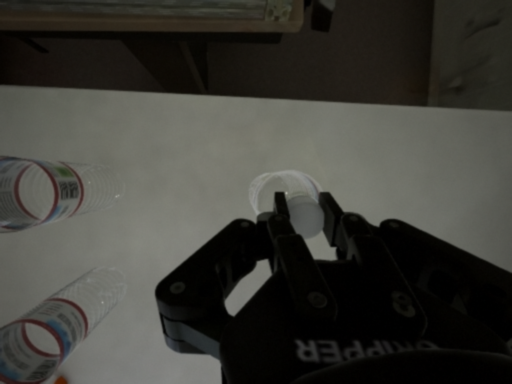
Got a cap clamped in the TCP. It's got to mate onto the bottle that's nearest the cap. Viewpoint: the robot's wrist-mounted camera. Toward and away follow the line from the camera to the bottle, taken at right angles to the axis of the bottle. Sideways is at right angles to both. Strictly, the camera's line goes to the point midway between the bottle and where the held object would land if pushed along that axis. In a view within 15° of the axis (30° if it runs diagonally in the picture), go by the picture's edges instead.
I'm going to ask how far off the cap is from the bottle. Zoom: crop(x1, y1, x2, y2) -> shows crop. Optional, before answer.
crop(240, 160, 340, 260)
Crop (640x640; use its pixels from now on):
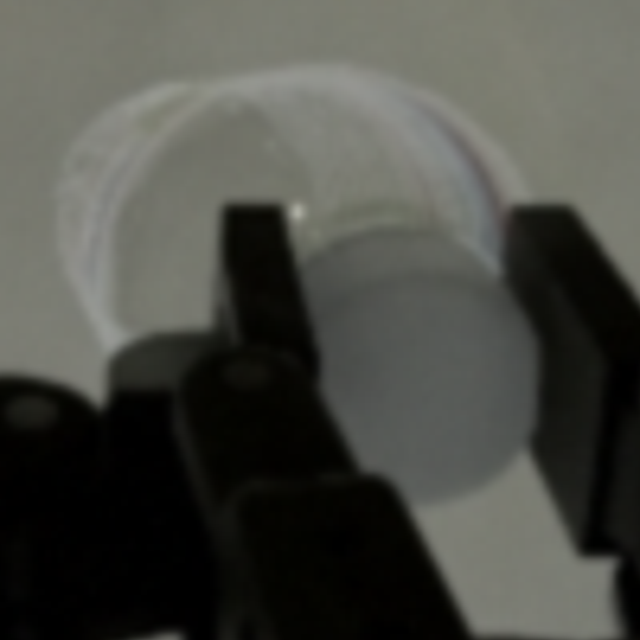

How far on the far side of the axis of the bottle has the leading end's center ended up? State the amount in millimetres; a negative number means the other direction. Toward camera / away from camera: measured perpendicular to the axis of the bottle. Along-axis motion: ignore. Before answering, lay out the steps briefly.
Leading end at [389, 342], bottle at [384, 320]
Gap along the axis ≈ 11.9 mm
Pushed straight on, it lands at [362, 327]
Its miss has a component of 16.2 px toward the camera
Scale that way ≈ 8.03 px/mm
Offset = 16.2 / 8.03 = 2.0 mm
Answer: -2.0
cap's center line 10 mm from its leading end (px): [406, 378]
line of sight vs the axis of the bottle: 18 deg
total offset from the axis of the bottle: 2.8 mm
